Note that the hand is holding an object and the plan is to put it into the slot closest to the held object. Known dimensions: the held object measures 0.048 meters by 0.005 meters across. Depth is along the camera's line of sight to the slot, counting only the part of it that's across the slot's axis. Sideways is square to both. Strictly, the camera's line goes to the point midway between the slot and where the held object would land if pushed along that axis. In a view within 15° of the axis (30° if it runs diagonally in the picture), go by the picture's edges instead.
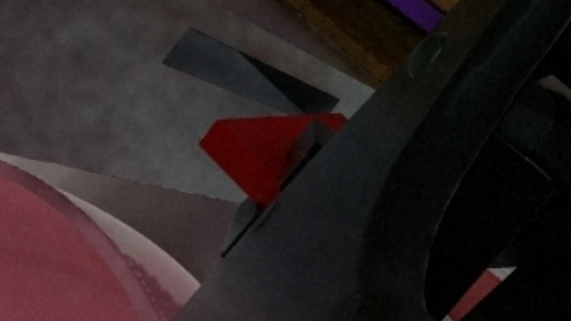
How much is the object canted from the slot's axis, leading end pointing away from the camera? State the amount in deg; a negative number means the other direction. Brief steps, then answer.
If it were straight, the object would be seen about 60° from end-on
It's seen about 72° from end-on
Its back end leans 72 - 60 = 12° away from the camera, so its leading end points toward the camera
=> -12

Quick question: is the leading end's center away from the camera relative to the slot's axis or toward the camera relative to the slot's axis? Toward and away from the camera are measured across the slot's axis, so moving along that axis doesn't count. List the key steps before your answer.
Leading end at (279, 125), slot at (263, 84)
Gap along the axis ≈ 6.3 mm
Pushed straight in, it lands at (256, 103)
Its miss has a component of 8.6 px away from the camera
Scale that way ≈ 3.15 px/mm
Offset = 8.6 / 3.15 = 2.7 mm
=> away

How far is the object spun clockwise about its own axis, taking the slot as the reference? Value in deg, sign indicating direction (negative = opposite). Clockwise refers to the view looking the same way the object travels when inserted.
-7
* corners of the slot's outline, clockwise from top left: (189, 26), (340, 99), (319, 127), (160, 63)
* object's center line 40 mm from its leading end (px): (455, 297)
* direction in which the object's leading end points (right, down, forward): [-0.71, -0.62, 0.32]
